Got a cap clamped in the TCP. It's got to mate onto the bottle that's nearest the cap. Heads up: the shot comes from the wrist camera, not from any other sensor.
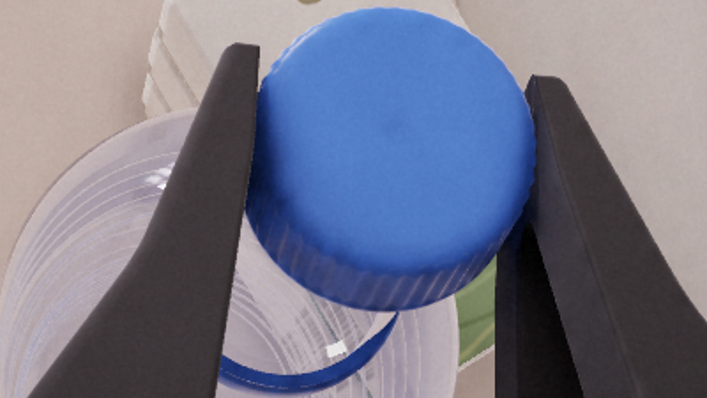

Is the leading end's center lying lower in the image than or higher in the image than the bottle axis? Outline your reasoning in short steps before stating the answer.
Leading end at (377, 176), bottle at (302, 238)
Gap along the axis ≈ 5.8 mm
Pushed straight on, it lands at (364, 191)
Its miss has a component of 50.2 px toward the top of the picture
Scale that way ≈ 8.88 px/mm
Offset = 50.2 / 8.88 = 5.7 mm
Final answer: higher

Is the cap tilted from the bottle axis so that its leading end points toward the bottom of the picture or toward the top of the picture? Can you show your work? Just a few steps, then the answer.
Leading end at (377, 176)
10 mm back along its center line: (393, 142)
If it were straight, that would be at (401, 147)
The difference has a component of 4.5 px toward the top of the picture
At about 9.55 px/mm, that's 4.5 / 9.55 = 0.5 mm
Its back end leans asin(0.5 / 10) = 3° that way, so its leading end points toward the bottom of the picture
Final answer: down

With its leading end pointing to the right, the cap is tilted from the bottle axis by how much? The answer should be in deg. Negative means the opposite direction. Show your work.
Leading end at (377, 176)
10 mm back along its center line: (393, 142)
If it were straight, that would be at (401, 147)
The difference has a component of 8.5 px to the left
At about 9.75 px/mm, that's 8.5 / 9.75 = 0.9 mm
Its back end leans asin(0.9 / 10) = 5° that way, so its leading end points to the right
Final answer: 5

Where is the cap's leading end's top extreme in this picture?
(374, 50)

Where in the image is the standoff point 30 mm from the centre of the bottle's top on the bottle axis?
(367, 153)

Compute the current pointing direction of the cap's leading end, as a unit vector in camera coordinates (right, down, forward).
[-0.12, 0.41, 0.91]

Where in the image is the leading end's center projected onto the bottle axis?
(313, 224)
